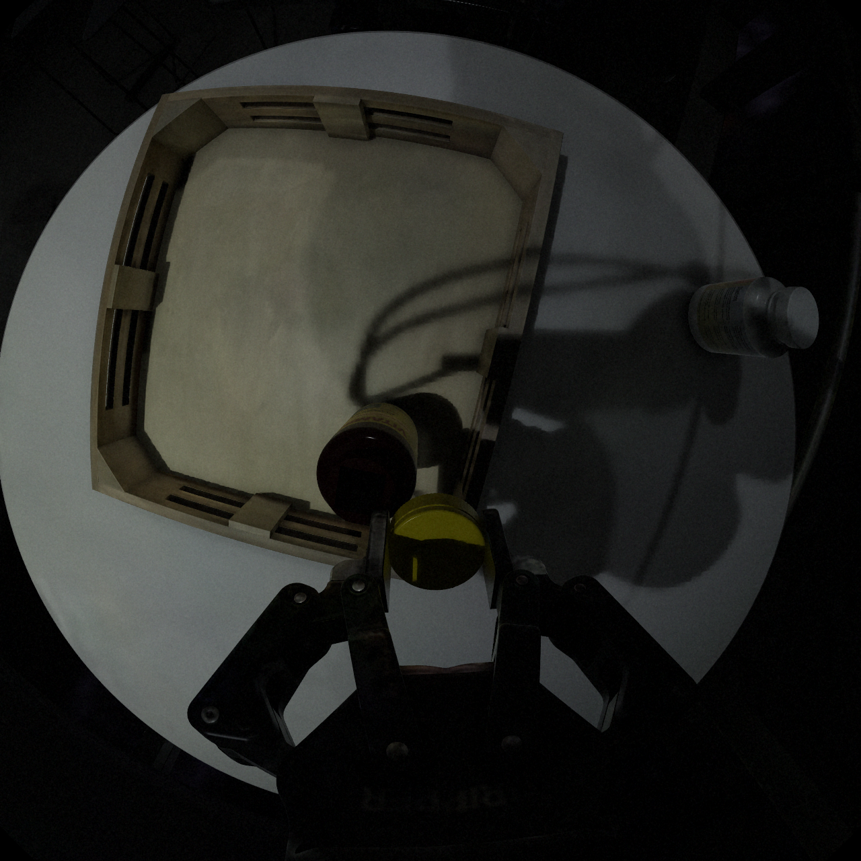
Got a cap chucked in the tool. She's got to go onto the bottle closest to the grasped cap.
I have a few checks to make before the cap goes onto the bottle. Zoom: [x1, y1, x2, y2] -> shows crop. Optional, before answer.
[260, 360, 630, 730]
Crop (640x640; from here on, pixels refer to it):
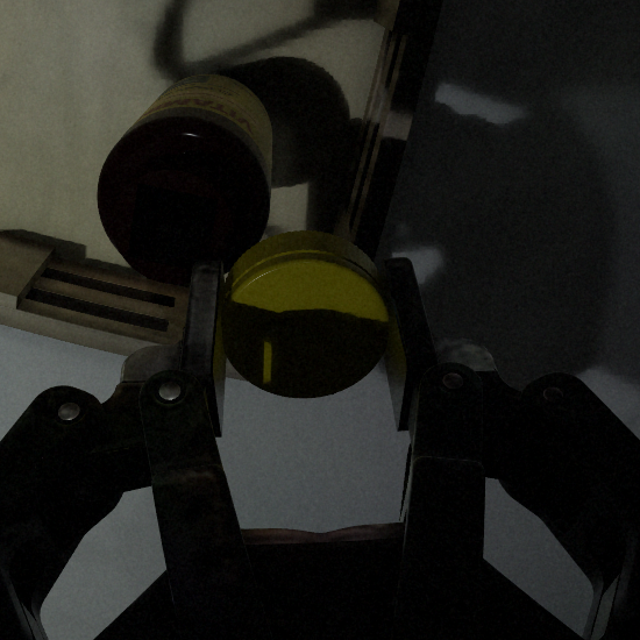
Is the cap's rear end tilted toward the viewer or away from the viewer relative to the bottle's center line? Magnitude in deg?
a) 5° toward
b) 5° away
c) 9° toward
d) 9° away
b
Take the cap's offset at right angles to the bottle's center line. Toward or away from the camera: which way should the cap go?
Toward the camera
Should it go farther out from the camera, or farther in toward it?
Farther in toward the camera, 8.7 mm.
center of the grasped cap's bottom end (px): [303, 302]
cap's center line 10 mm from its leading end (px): [304, 324]
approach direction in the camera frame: [-0.02, -0.21, 0.98]
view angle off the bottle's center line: 23°
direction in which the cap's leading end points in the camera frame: [-0.02, -0.29, 0.96]
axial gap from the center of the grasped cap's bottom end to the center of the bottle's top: 14.6 mm
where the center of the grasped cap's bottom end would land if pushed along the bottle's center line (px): [301, 277]
